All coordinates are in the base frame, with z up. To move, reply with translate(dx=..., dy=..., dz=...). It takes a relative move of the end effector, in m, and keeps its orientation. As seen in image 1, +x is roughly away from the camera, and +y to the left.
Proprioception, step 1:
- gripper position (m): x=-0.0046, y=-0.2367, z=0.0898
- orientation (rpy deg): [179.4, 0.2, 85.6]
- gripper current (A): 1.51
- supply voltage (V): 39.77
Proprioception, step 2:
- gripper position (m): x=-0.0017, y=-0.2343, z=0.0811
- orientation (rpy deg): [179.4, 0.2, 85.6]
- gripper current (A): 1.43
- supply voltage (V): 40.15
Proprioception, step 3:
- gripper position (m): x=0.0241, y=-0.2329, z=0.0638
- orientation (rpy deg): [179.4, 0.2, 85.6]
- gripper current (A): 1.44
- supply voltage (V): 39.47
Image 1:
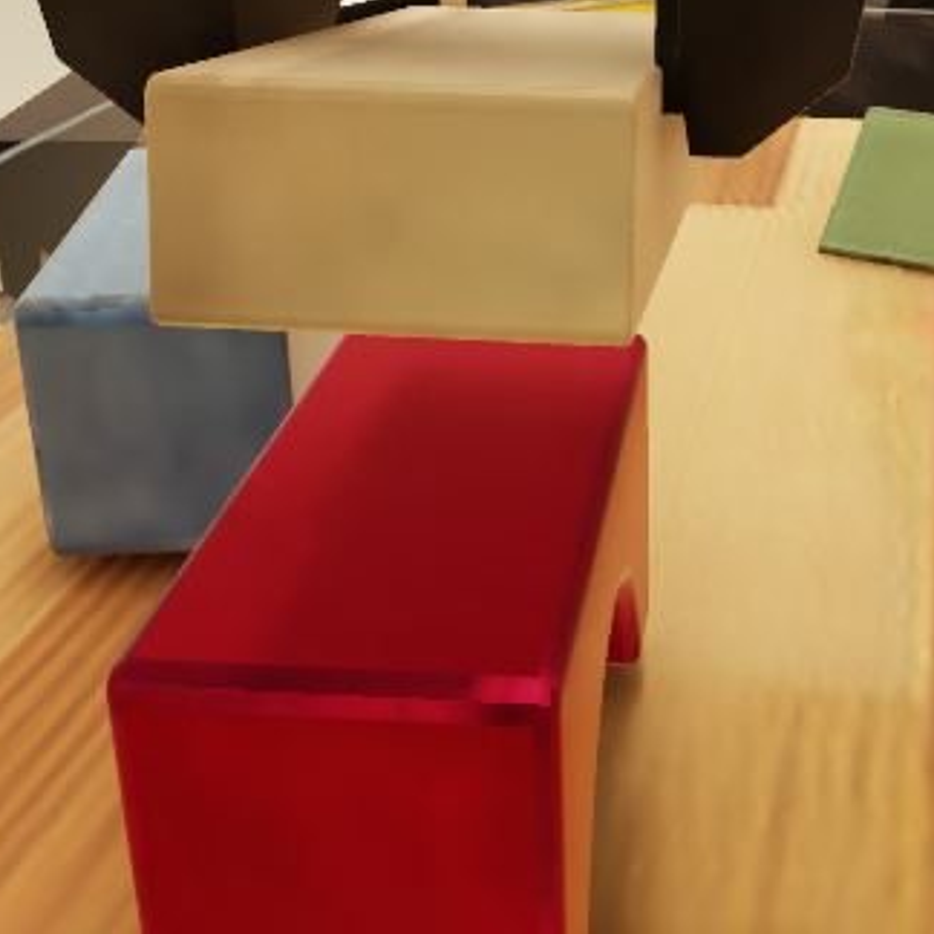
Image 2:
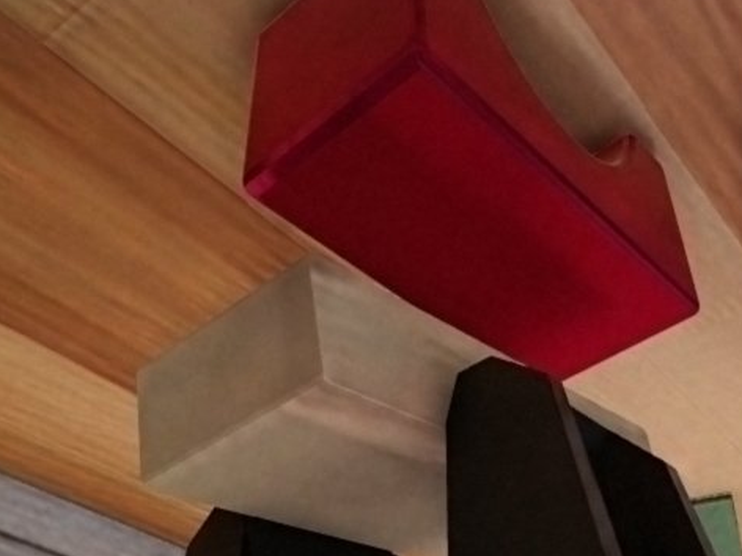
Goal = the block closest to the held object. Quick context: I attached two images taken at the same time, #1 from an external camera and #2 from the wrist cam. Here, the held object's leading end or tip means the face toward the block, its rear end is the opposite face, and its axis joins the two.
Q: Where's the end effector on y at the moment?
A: -0.2329 m
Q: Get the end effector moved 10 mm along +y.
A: translate(dx=0.0000, dy=0.0100, dz=0.0000)
